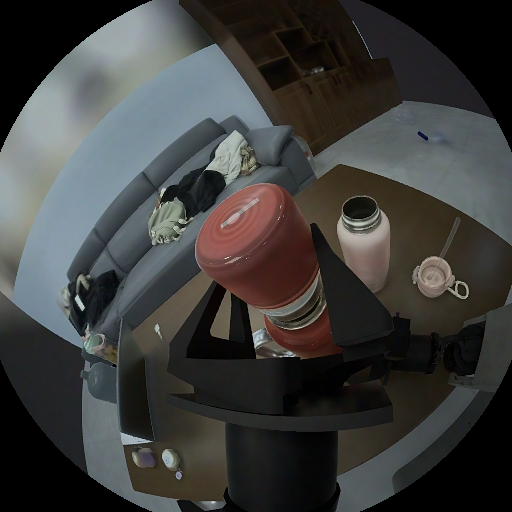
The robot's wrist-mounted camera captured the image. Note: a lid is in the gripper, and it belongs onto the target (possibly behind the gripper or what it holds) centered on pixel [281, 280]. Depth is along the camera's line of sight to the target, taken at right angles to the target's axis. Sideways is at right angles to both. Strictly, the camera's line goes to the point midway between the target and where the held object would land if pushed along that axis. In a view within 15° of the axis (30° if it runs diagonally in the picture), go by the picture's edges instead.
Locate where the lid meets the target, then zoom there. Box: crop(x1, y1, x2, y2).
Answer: crop(200, 170, 350, 320)
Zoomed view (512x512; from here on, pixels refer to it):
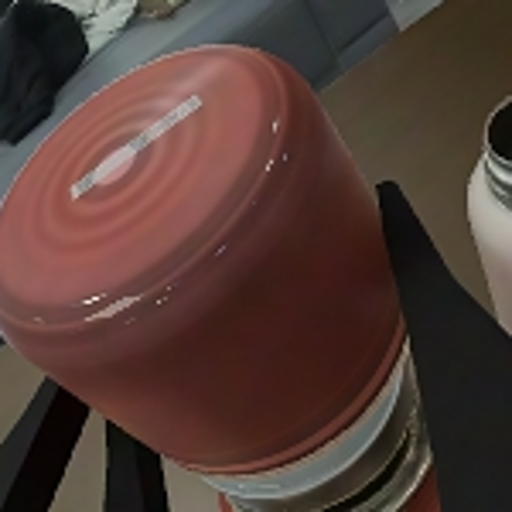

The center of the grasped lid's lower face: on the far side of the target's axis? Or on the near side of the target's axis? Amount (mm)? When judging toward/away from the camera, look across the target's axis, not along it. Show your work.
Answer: Bottom at (260, 327), target at (277, 375)
Gap along the axis ≈ 8.5 mm
Pushed straight on, it lands at (278, 350)
Its miss has a component of 19.5 px to the far side
Scale that way ≈ 3.67 px/mm
Offset = 19.5 / 3.67 = 5.3 mm
Final answer: far side, 5.3 mm

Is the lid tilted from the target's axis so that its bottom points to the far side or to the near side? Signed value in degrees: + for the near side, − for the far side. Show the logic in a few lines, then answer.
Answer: Bottom at (260, 327)
30 mm back along its center line: (181, 239)
If it were straight, that would be at (183, 229)
The difference has a component of 5.5 px to the near side
At about 3.41 px/mm, that's 5.5 / 3.41 = 1.6 mm
Its upper end leans asin(1.6 / 30) = 3° that way, so its bottom points to the far side
Final answer: -3

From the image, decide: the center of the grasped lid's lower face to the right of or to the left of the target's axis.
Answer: right

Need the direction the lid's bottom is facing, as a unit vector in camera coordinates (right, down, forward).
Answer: [0.51, 0.53, 0.67]

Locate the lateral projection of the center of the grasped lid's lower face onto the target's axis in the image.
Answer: (259, 353)
